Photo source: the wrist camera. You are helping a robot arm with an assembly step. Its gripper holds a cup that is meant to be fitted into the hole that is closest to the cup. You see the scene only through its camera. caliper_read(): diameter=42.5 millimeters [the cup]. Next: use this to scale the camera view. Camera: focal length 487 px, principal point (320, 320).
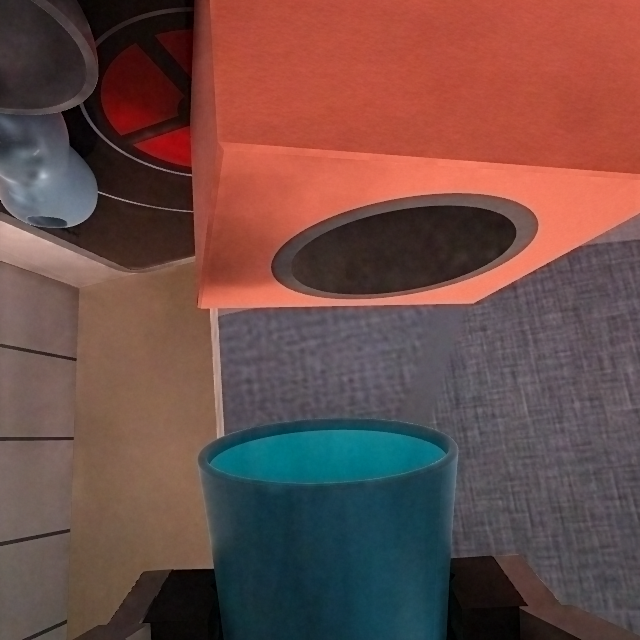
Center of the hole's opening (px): (400, 259)
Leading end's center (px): (327, 442)
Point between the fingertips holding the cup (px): (333, 597)
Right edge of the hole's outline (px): (512, 243)
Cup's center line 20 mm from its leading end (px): (332, 561)
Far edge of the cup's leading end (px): (336, 417)
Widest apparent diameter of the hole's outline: 229 px
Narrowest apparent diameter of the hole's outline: 81 px
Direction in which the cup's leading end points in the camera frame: [-0.04, -1.00, 0.00]
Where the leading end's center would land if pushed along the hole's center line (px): (307, 256)
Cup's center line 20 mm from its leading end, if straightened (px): (340, 572)
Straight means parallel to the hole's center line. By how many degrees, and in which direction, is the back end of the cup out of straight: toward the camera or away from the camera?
14°, away from the camera
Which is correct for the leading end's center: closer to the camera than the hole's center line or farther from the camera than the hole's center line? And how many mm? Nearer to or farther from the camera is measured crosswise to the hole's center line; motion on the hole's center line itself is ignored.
8 mm closer
